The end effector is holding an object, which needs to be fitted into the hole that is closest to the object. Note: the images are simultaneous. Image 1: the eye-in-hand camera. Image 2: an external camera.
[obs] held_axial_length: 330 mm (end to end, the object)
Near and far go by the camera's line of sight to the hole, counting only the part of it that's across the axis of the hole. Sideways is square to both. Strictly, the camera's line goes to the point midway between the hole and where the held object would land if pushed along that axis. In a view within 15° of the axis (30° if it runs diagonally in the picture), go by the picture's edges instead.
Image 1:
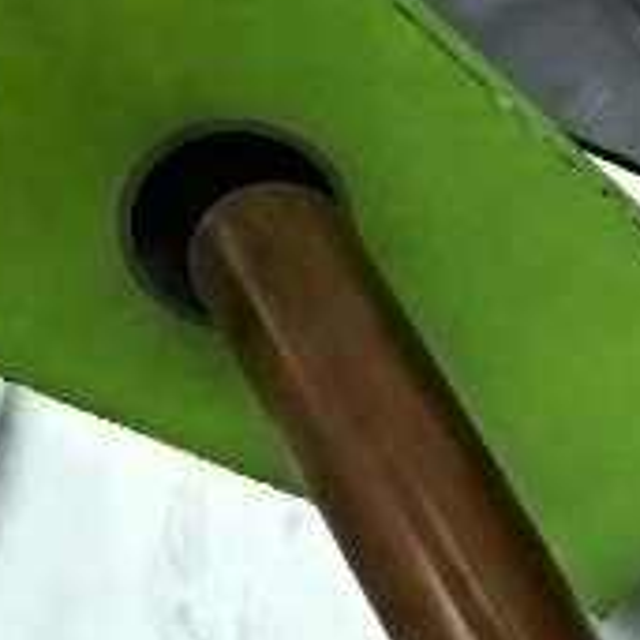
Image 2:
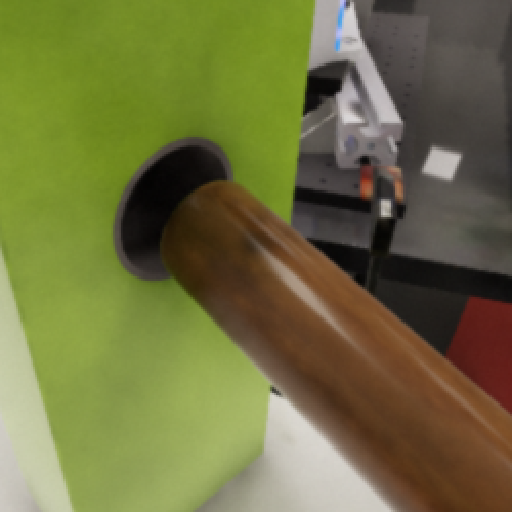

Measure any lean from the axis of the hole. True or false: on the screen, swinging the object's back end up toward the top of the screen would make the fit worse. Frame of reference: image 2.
False
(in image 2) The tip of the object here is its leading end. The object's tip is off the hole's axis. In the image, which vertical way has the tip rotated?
Up
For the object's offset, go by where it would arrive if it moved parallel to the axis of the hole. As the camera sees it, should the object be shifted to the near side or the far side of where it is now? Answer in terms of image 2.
the near side
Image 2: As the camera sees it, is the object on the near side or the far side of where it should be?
the far side
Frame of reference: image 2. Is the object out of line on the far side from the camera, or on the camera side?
On the far side from the camera, 1.5 mm.
